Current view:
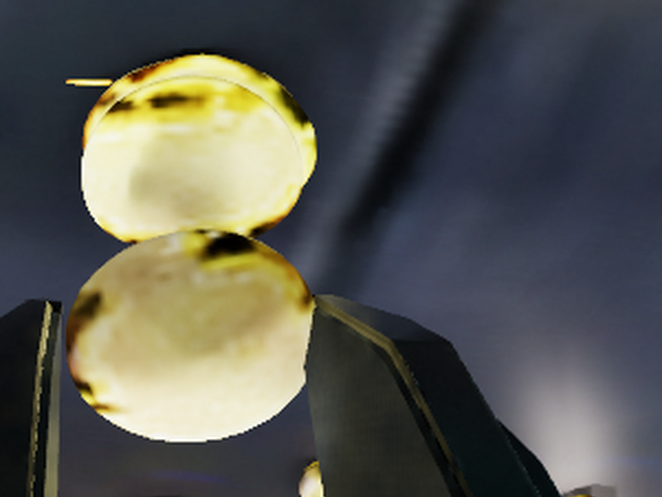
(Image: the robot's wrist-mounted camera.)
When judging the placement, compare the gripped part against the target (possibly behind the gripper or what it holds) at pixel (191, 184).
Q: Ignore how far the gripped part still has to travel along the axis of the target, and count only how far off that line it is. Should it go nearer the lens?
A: Yes
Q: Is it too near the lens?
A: No
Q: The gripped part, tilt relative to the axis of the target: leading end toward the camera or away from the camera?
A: Away
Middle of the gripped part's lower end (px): (194, 336)
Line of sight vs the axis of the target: 38°
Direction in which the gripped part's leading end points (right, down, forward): [0.06, -0.44, 0.90]
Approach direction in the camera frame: [0.04, -0.69, 0.73]
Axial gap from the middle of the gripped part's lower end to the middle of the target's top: 0.0255 m
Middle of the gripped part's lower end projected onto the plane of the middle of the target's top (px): (191, 214)
